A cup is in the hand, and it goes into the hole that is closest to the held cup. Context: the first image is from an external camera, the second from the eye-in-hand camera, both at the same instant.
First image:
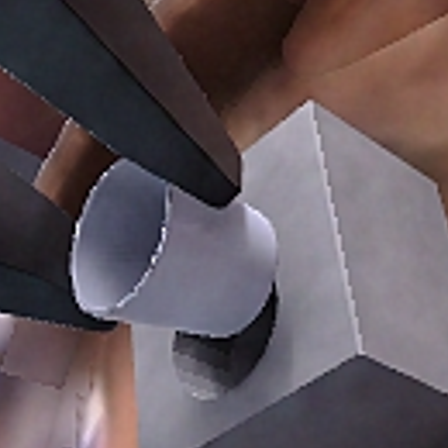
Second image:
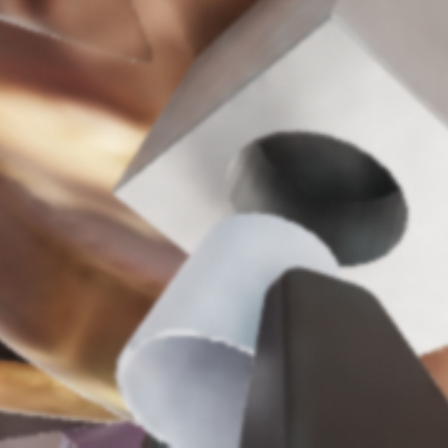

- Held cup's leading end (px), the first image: (234, 273)
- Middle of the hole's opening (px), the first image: (223, 324)
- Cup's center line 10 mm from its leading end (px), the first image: (177, 253)
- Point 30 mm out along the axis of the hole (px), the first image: (48, 248)
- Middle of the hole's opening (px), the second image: (314, 203)
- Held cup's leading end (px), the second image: (270, 270)
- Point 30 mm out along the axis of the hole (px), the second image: (235, 439)
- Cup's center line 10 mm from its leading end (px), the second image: (244, 334)
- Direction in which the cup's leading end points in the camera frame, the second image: [0.29, -0.51, 0.81]
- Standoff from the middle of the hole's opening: 5.2 mm
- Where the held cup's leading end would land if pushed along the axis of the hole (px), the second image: (282, 238)
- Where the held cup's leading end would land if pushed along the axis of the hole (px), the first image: (261, 286)

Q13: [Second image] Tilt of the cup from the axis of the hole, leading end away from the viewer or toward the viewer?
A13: Away

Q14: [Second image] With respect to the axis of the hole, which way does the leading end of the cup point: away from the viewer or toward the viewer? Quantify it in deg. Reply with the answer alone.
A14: 5 degrees away

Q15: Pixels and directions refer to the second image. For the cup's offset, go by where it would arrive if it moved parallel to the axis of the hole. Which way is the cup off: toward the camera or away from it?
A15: Away from the camera, 8.1 mm.

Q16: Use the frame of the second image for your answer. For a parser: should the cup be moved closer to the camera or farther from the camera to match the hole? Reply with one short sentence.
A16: It should be moved closer to the camera.
